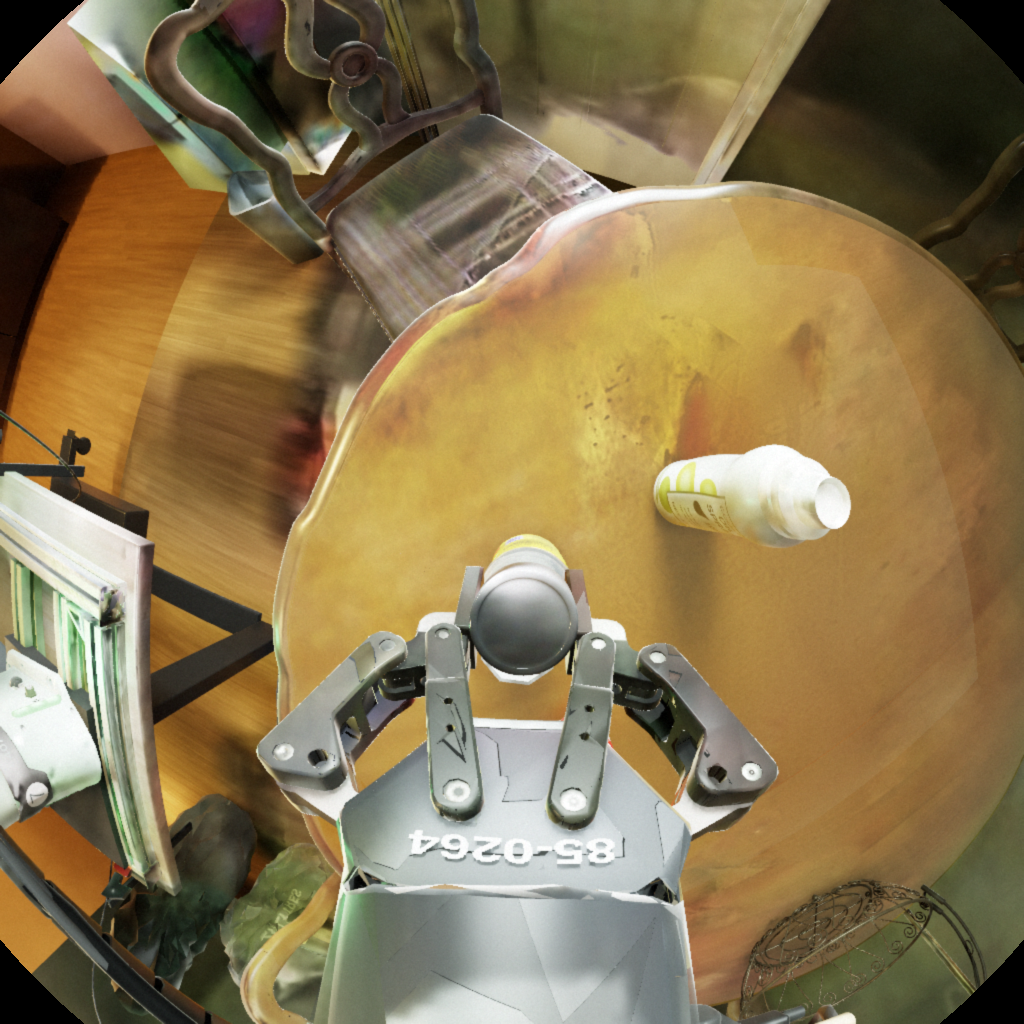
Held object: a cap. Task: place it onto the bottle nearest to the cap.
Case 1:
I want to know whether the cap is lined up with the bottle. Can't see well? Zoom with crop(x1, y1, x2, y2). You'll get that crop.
crop(370, 450, 620, 700)
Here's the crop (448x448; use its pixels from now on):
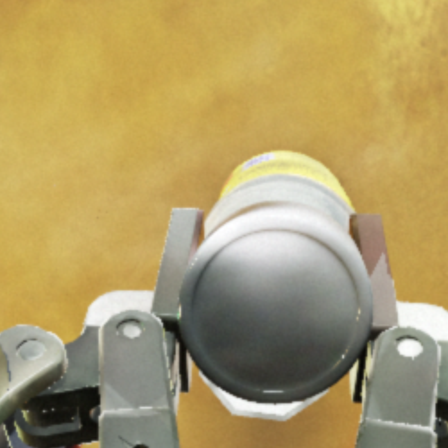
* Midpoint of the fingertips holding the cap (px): [277, 244]
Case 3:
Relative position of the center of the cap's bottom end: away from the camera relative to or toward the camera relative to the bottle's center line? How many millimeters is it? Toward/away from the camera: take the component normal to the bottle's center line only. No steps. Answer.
Toward, 18.9 mm
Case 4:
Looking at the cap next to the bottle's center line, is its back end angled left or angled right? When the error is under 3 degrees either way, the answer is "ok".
ok
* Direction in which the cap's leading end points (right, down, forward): [0.05, -0.05, 1.00]
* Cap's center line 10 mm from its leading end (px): [276, 301]
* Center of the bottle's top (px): [266, 359]
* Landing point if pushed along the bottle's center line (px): [278, 275]
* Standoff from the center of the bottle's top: 9.8 mm
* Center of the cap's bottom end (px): [277, 287]
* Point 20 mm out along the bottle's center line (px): [264, 394]
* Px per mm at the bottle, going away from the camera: 4.3
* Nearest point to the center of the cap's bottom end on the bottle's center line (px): [265, 375]
